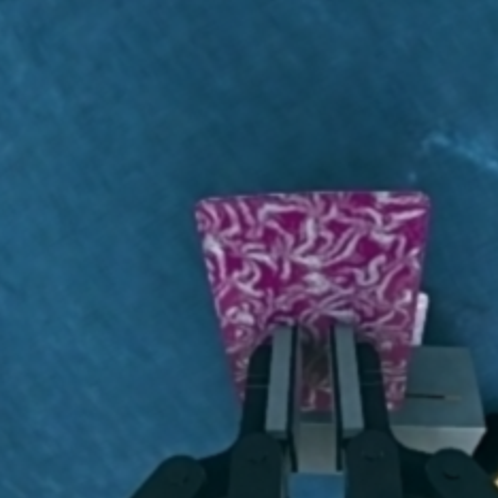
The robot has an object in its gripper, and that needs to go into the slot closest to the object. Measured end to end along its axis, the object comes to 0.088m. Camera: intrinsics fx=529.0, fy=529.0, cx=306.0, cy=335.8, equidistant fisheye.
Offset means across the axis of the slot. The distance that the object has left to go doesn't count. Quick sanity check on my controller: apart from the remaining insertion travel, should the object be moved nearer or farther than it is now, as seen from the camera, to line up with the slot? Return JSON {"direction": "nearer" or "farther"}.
{"direction": "farther"}
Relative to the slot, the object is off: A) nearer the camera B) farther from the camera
A
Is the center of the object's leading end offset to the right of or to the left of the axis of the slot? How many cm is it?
1.68 cm left
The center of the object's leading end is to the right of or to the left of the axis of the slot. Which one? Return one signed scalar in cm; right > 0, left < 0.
-1.68
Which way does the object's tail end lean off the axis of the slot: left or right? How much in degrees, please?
5 degrees left
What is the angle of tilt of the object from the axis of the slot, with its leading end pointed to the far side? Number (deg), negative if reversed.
0
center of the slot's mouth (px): (370, 394)
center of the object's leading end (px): (320, 411)
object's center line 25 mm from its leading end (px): (318, 365)
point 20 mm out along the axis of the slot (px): (378, 360)
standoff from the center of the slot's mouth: 0.35 cm
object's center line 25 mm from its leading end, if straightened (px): (325, 367)
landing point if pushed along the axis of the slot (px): (319, 416)
